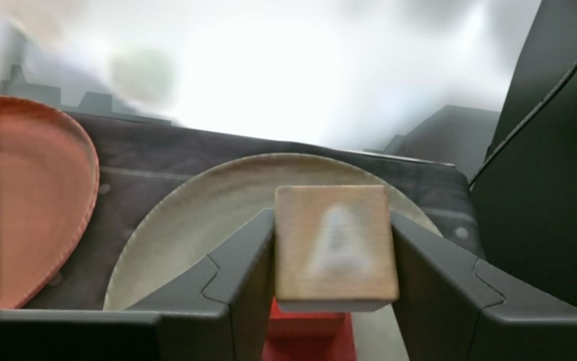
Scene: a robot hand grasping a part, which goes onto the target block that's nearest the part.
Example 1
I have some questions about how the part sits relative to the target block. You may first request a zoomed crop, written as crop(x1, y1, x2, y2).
crop(210, 131, 440, 361)
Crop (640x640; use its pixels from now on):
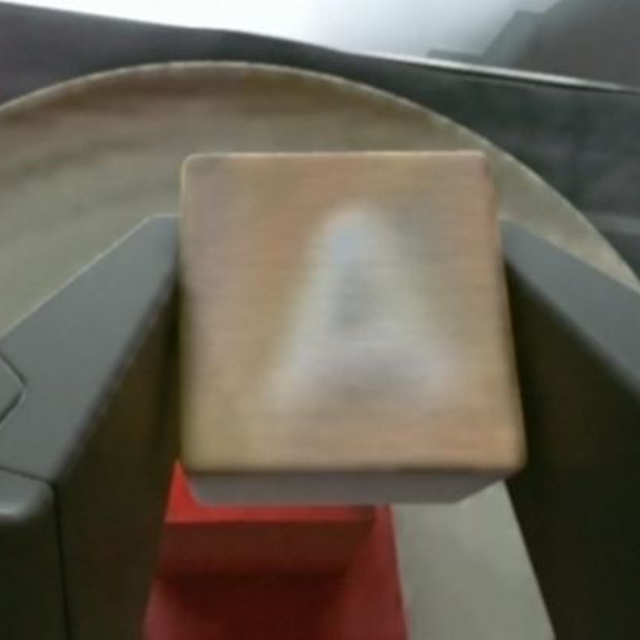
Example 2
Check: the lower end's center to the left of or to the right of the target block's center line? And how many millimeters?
right, 5.8 mm
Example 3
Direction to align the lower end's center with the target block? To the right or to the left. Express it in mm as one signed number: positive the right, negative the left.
-5.8
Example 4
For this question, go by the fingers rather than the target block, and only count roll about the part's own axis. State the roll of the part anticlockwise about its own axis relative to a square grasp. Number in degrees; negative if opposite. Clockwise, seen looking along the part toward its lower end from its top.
1.0
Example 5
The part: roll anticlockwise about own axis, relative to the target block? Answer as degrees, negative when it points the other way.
-1.2
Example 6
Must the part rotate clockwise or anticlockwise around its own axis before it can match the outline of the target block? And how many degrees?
anticlockwise, 1.2°
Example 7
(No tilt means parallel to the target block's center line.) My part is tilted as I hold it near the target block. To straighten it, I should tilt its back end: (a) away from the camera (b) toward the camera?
a
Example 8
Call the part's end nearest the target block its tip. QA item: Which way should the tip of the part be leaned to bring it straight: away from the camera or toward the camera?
The tip should be leaned 13.0° toward the camera.
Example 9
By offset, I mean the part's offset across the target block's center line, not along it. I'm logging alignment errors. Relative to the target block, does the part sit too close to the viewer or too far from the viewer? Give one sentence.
It sits too close to the viewer.
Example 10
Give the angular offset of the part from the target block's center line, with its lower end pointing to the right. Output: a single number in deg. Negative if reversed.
0.9
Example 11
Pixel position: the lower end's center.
(321, 370)
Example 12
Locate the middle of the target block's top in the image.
(261, 413)
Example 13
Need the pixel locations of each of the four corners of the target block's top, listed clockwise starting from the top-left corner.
(156, 317), (354, 318), (379, 520), (154, 522)
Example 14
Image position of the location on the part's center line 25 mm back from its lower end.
(340, 312)
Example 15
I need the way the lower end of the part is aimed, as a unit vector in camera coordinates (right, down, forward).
[0.02, 0.42, 0.91]
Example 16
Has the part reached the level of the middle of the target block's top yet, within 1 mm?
no
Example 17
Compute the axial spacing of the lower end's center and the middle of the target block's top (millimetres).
30.8 mm
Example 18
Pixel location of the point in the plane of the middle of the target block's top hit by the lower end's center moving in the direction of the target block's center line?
(290, 464)
